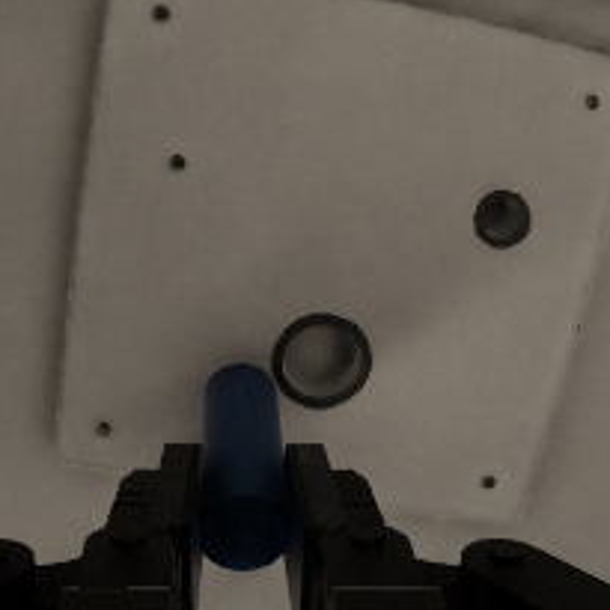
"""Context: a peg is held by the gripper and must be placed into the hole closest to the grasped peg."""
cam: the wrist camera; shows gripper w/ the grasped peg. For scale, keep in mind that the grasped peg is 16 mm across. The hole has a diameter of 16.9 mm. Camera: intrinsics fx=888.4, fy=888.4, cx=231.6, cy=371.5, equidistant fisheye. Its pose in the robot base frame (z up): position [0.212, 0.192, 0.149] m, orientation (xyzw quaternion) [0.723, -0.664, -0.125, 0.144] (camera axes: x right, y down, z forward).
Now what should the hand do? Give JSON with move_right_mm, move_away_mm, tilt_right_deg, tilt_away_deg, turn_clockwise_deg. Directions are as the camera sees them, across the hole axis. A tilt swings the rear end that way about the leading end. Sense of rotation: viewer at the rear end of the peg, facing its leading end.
{"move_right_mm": 18.5, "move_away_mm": -4.0, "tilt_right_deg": 1, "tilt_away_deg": -5, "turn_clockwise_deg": 0}
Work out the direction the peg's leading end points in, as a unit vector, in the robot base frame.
[0.08, 0.00, -1.00]
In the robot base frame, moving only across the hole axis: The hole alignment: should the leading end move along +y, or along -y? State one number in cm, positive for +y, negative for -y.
-1.70
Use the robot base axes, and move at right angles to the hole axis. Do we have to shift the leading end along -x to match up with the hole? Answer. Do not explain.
No
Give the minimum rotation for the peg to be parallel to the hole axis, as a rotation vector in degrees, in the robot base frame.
[0, 5, 0]
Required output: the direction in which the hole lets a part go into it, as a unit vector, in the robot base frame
[0.00, 0.00, -1.00]
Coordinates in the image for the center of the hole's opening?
(322, 362)
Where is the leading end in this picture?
(240, 395)
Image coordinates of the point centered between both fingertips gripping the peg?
(243, 508)
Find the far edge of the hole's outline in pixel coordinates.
(327, 398)
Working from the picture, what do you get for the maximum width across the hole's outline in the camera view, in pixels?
80 px
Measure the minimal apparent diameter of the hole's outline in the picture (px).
73 px
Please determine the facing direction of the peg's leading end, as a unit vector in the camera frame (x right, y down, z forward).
[0.00, -0.45, 0.89]
